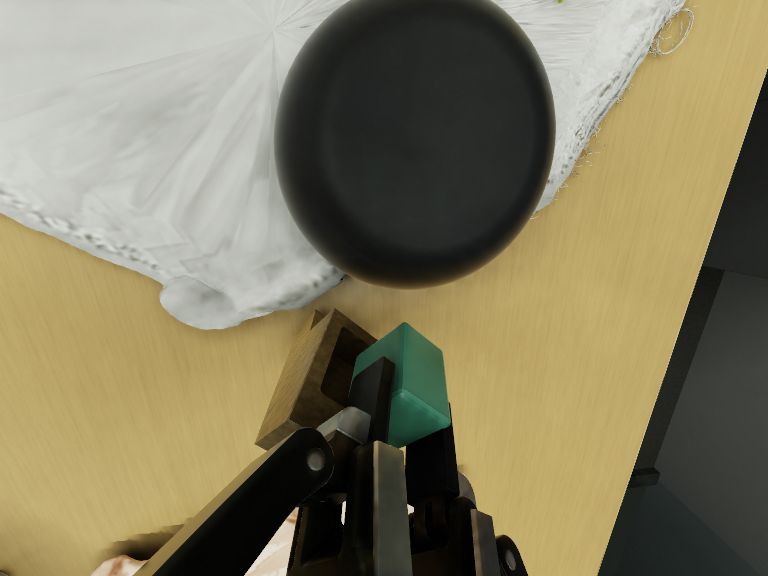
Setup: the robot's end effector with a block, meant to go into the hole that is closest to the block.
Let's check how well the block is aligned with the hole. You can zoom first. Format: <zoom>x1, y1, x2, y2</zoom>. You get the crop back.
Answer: <zoom>210, 250, 510, 550</zoom>
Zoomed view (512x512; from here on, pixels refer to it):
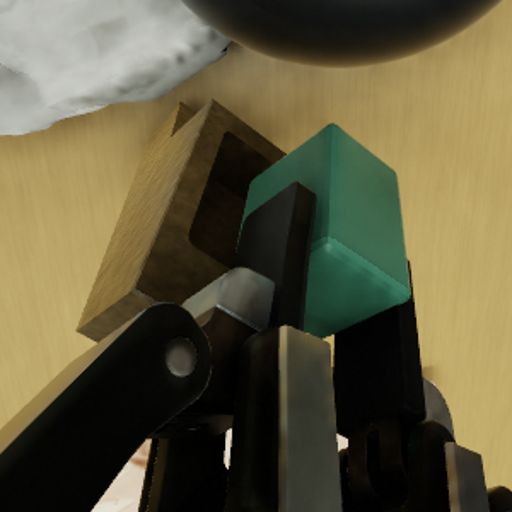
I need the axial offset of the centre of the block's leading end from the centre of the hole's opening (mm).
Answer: 1.7
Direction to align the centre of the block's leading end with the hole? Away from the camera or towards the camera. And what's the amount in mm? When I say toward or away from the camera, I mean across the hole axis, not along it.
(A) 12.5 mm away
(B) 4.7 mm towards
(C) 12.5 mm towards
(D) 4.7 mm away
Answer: D
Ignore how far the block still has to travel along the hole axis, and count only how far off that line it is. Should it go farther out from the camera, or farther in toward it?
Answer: Farther out from the camera, 4.7 mm.
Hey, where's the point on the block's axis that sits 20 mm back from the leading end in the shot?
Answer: [321, 229]
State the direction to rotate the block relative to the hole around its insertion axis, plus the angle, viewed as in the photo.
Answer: clockwise, 2°
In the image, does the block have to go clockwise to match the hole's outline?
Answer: Yes.
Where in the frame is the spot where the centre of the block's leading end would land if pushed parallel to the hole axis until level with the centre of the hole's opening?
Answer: [270, 260]
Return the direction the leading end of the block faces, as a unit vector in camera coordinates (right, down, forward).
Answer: [-0.68, 0.57, 0.46]
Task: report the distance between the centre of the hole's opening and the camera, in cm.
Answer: 16.0 cm
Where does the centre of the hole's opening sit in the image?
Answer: [250, 206]
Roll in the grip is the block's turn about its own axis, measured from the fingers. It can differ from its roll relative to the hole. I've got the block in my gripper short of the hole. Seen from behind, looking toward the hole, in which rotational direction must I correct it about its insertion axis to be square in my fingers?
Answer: Clockwise
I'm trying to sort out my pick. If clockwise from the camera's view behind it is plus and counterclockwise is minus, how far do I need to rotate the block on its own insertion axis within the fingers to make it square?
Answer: 2°
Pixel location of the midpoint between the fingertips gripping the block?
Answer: [330, 236]
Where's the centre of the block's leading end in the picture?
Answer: [274, 258]
